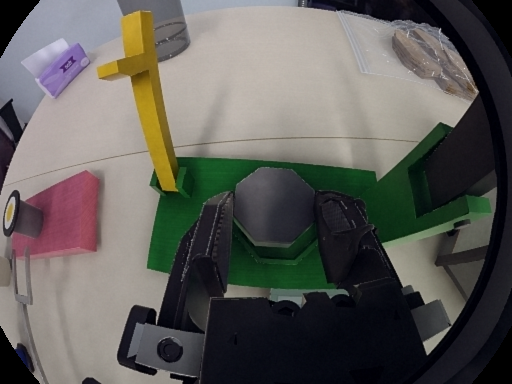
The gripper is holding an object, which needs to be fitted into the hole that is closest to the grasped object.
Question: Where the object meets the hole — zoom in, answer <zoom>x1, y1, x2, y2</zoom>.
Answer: <zoom>170, 120, 360, 310</zoom>
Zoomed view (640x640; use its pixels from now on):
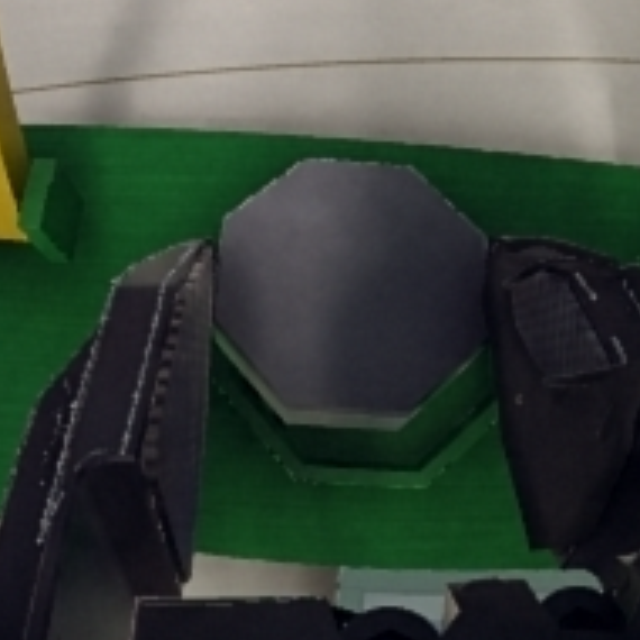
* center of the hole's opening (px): (369, 333)
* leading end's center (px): (348, 303)
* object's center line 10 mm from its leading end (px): (354, 280)
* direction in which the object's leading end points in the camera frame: [-0.01, 0.45, 0.90]
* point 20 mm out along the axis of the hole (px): (381, 302)

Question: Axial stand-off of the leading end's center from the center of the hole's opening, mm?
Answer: Hard to tell when looking along the axis: roughly 0 to 14 mm. A look from the side would settle it.
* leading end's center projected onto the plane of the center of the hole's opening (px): (347, 310)

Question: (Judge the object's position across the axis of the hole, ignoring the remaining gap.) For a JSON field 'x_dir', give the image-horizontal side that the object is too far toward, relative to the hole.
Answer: left

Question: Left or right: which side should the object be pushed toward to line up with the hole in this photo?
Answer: right

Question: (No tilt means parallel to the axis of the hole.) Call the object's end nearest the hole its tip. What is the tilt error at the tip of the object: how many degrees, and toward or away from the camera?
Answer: 5° toward the camera

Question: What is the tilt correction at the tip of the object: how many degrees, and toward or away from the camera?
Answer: 5° away from the camera

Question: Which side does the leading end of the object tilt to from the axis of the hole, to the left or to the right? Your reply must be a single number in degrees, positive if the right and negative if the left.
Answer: 0

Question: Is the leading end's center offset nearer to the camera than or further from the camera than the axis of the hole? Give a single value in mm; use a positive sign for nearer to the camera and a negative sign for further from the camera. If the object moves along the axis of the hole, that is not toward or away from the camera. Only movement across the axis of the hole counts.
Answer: -3
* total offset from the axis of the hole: 6 mm
